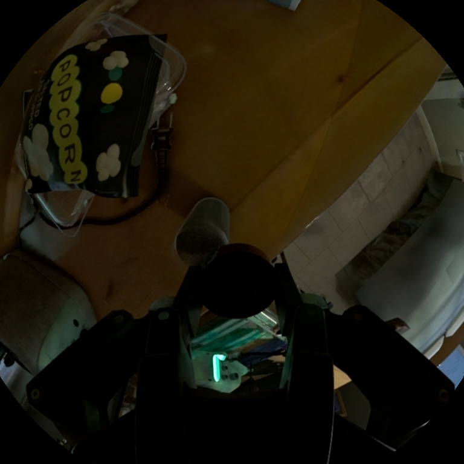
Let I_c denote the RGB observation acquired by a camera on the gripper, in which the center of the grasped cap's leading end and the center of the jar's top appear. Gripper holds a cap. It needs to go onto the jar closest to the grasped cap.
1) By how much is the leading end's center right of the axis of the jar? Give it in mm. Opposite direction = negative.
25.6

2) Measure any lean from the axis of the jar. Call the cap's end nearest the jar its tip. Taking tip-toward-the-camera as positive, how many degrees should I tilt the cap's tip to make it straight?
4 degrees
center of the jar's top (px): (200, 249)
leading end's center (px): (237, 277)
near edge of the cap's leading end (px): (242, 242)
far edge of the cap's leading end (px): (232, 306)
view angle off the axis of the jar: 29°
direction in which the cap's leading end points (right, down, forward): [-0.04, -0.31, 0.95]
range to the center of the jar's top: 13.7 cm
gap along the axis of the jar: 29.1 mm
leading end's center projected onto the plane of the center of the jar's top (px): (235, 253)
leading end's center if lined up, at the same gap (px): (193, 272)
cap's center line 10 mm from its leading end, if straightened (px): (237, 288)
